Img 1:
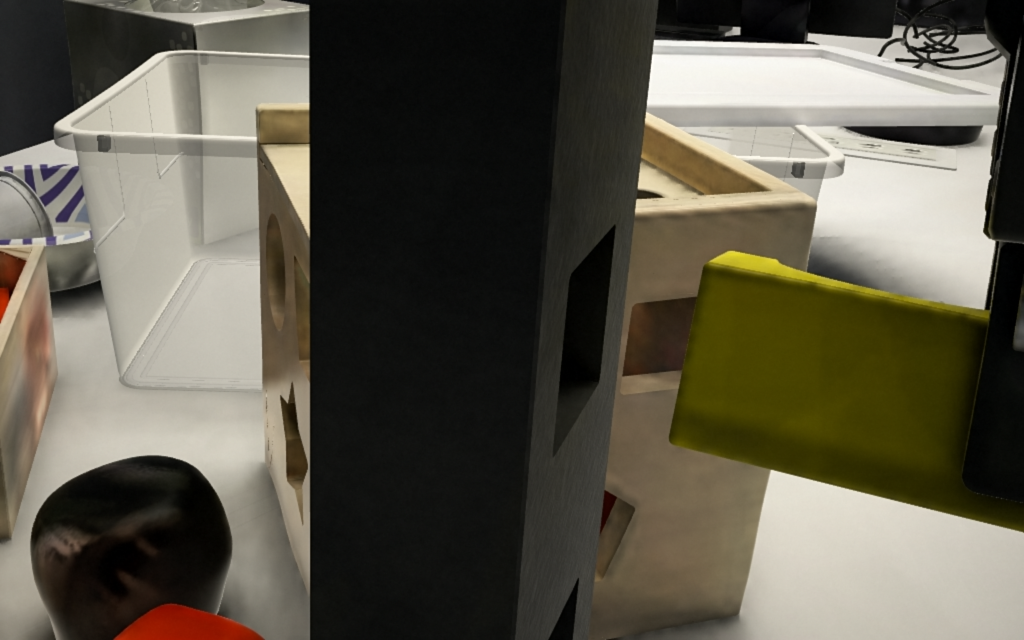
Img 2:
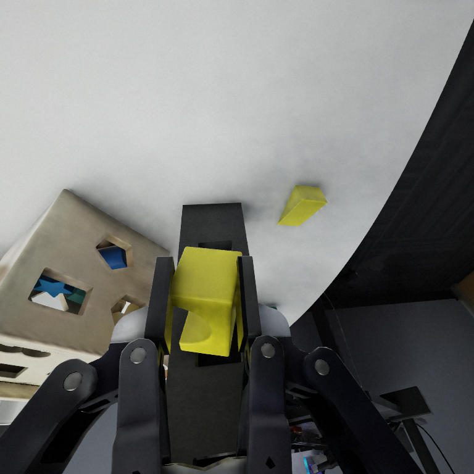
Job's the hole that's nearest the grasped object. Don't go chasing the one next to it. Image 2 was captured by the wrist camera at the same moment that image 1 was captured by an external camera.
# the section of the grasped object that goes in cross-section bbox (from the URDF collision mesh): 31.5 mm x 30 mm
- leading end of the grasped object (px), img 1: x=697, y=341
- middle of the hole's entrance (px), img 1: x=585, y=336
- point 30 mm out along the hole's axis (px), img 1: x=756, y=368
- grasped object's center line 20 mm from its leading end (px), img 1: x=813, y=366
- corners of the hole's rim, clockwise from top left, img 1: x=616, y=223, x=599, y=387, x=552, y=459, x=568, y=273
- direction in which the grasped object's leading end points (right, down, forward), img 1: [-0.94, -0.21, 0.28]
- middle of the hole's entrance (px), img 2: x=218, y=339
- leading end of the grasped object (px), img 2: x=210, y=329
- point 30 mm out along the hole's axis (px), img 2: x=217, y=319
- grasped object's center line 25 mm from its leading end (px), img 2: x=208, y=309
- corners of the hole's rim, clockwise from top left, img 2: x=196, y=318, x=239, y=315, x=244, y=362, x=195, y=367
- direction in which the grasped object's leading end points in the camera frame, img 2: [-0.03, 0.71, 0.70]
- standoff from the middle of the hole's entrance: 19.0 mm
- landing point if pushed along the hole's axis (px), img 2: x=212, y=341
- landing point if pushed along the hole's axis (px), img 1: x=592, y=322

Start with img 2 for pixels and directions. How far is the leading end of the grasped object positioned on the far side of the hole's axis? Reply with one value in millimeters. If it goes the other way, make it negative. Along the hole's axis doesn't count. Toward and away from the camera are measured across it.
-0.6

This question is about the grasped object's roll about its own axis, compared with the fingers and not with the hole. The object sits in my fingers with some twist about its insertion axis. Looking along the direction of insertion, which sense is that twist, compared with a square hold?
Clockwise

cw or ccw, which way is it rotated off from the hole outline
cw

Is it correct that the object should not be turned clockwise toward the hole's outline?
Yes

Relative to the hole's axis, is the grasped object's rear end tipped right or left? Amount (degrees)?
1° right
